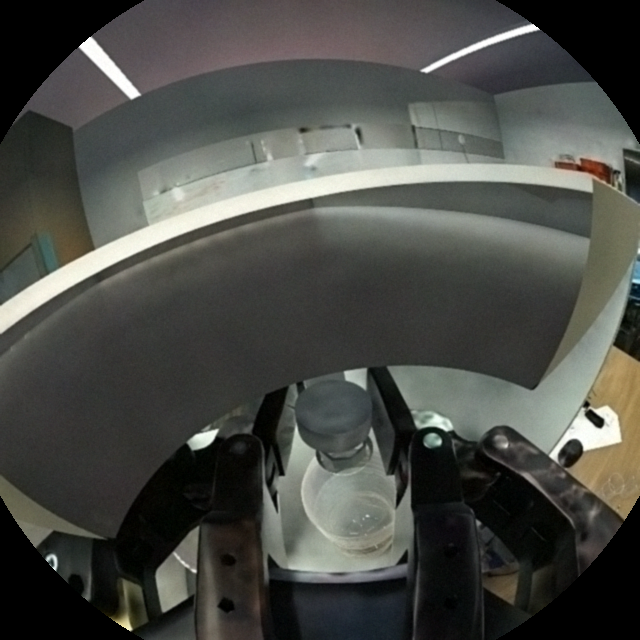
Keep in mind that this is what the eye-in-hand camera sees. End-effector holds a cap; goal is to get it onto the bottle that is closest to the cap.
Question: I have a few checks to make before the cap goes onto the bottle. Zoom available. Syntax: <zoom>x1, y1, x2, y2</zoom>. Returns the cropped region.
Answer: <zoom>240, 360, 370, 490</zoom>
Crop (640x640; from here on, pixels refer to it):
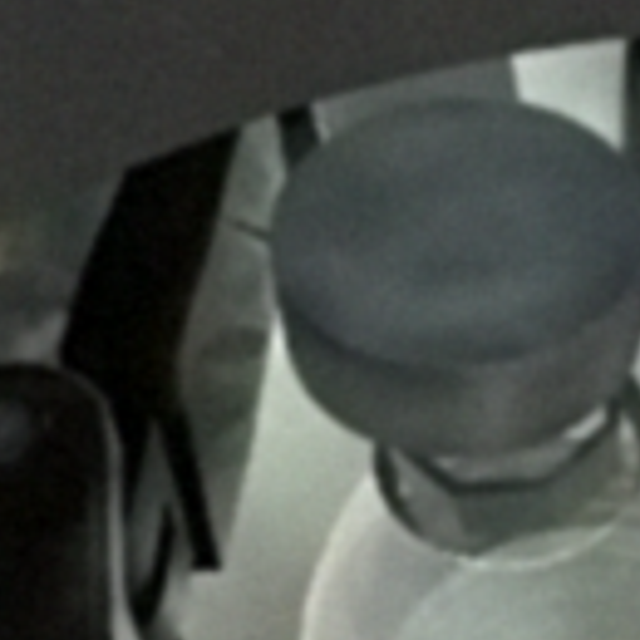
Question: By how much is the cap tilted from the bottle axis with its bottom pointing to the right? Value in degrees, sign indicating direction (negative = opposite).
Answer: -6.5
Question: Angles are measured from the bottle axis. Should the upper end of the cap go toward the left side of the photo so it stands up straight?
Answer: Yes
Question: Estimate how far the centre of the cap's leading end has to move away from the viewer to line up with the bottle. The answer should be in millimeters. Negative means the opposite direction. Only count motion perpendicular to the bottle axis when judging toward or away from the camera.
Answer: 5.1
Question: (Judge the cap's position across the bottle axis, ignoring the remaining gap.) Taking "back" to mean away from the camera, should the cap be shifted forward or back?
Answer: back
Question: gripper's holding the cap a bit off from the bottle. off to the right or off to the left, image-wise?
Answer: to the left
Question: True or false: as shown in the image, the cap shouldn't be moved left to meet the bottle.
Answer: True
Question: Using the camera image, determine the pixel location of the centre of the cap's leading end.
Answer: (464, 313)
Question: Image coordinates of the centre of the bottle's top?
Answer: (502, 396)
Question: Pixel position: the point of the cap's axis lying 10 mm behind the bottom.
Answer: (458, 225)
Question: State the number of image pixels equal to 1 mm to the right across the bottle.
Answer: 11.1
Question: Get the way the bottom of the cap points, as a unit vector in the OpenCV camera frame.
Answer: [0.08, 0.90, 0.44]
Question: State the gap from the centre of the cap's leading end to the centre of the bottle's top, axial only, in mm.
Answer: 19.6 mm
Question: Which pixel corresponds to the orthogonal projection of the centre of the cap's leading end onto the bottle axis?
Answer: (470, 262)
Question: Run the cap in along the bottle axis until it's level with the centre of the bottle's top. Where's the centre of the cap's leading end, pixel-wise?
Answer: (497, 444)
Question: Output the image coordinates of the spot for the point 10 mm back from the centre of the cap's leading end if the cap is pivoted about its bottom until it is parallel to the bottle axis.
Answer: (443, 230)
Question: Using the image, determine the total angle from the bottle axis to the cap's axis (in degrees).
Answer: 6.5°
